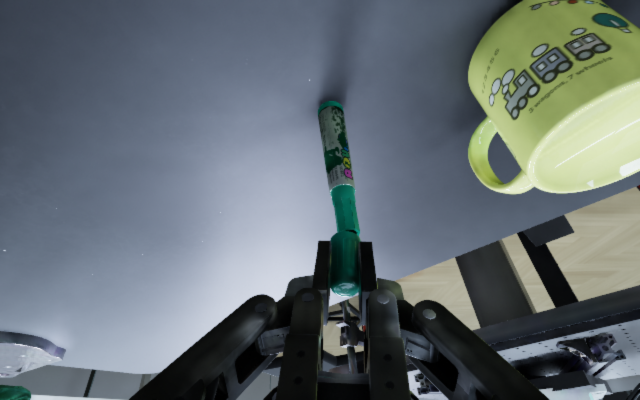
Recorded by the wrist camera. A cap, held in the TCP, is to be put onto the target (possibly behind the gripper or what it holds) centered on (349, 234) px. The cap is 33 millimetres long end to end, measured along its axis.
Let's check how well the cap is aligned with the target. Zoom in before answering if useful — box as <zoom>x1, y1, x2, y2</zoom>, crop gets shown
<zoom>280, 210, 390, 320</zoom>
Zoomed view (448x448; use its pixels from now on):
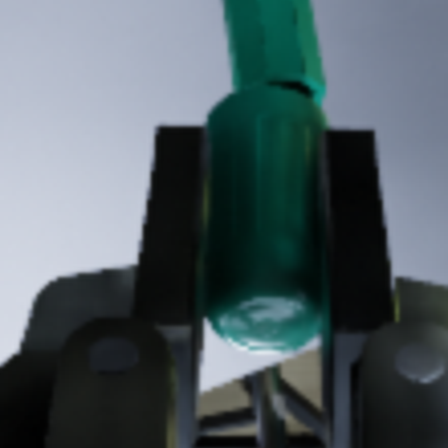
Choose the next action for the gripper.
Swing the cap's tail end 5 degrees right and 16 degrees away from the camera, pivoting on its leading end. Shift the cap 0.0025 m right and 0.0006 m away from the camera. Then slide it straight on.
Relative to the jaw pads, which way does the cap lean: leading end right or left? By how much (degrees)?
1 degree left
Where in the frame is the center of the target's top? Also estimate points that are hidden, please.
(281, 99)
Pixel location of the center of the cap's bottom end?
(267, 130)
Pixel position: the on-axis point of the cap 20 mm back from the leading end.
(267, 241)
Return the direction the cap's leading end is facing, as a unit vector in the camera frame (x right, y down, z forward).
[0.06, -0.59, 0.80]
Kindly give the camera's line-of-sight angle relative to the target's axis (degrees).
58
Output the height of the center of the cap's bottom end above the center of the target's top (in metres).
0.0051
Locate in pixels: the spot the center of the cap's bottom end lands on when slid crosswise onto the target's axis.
(285, 130)
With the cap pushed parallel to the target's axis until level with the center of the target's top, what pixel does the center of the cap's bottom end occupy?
(262, 99)
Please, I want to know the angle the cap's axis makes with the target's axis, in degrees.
17
